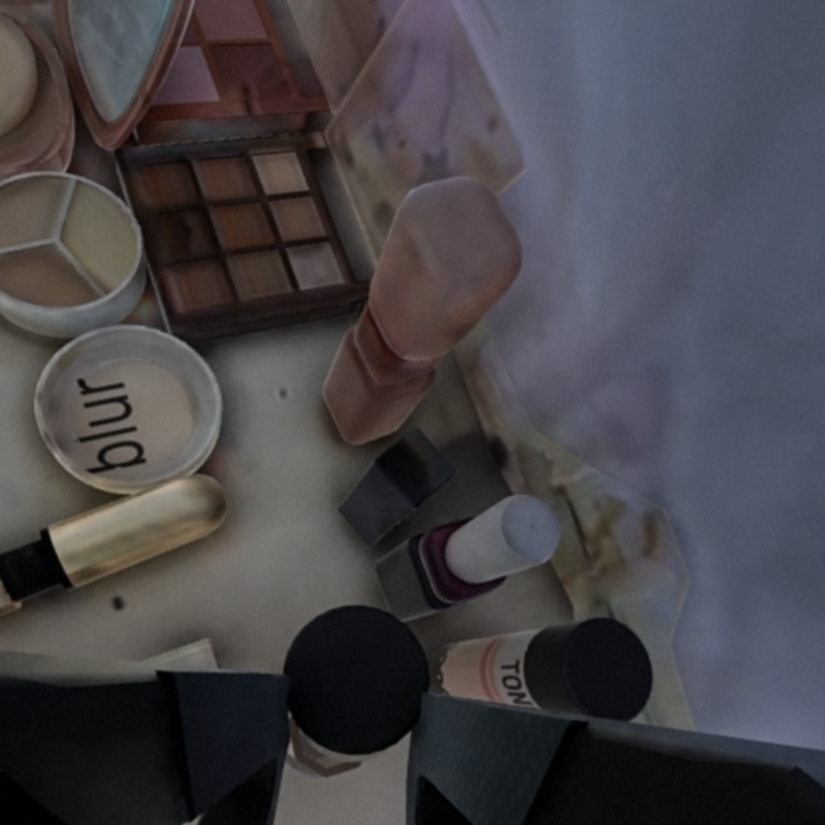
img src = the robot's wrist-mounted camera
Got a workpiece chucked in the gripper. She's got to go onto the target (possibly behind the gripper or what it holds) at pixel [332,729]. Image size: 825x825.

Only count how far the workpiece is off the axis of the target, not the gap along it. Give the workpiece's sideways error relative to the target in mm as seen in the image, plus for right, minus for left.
+1.2 mm

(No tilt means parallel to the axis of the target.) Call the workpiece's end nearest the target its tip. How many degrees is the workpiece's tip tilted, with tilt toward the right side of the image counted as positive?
12°

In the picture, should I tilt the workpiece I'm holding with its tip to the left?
Yes

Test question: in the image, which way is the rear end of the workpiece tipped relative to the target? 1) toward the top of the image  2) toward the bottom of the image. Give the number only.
1

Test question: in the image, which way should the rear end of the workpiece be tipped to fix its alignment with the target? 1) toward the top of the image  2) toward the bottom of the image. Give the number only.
2

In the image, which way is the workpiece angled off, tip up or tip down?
Tip down

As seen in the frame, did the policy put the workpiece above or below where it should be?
Above
